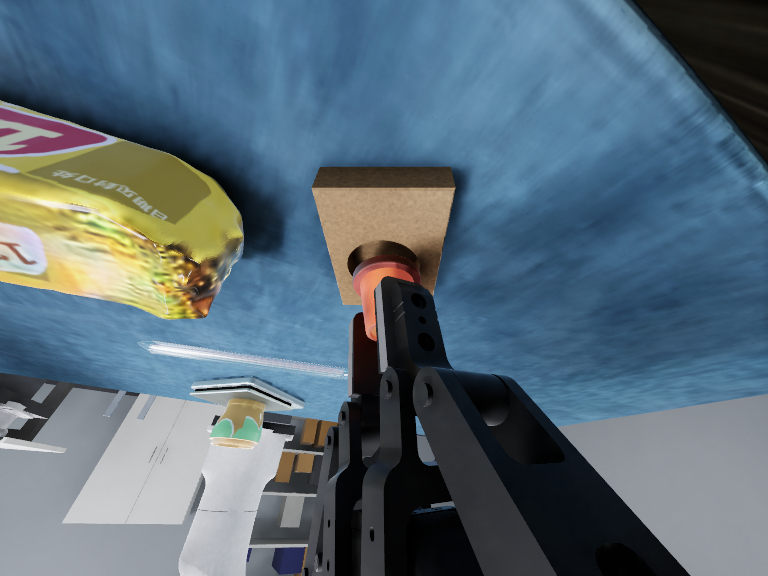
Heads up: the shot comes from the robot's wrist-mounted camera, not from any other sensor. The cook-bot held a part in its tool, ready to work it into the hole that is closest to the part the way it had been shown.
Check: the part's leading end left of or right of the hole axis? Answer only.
Right
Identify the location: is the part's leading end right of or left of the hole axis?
Right
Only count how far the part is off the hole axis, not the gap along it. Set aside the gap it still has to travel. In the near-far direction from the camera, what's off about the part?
It's too far from the camera.
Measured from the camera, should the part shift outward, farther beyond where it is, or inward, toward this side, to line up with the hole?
Inward
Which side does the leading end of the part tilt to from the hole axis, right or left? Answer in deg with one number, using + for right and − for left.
-5
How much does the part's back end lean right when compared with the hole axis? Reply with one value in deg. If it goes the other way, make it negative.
5
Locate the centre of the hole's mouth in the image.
(383, 267)
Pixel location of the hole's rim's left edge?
(347, 265)
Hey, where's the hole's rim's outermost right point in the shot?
(419, 269)
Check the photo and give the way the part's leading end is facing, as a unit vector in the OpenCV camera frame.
[-0.04, -0.80, 0.60]
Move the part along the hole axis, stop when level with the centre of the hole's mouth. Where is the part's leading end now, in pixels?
(386, 272)
